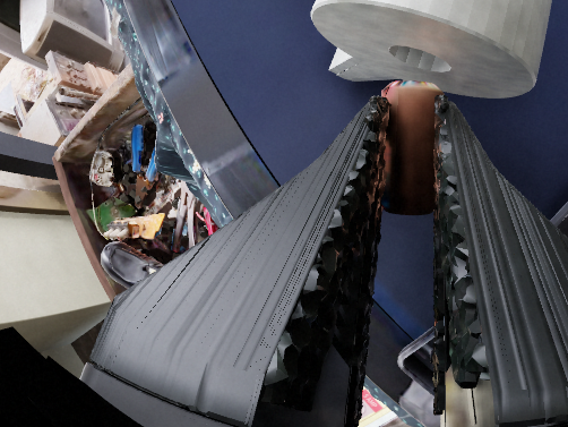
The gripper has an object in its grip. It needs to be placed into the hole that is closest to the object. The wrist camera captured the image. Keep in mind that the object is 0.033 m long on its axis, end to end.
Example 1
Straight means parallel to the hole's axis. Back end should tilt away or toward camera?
toward
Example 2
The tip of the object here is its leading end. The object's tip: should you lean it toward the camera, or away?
away
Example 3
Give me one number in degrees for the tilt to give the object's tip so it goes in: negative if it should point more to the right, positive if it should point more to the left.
-15°
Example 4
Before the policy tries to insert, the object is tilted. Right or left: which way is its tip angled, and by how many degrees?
Left, 15 degrees
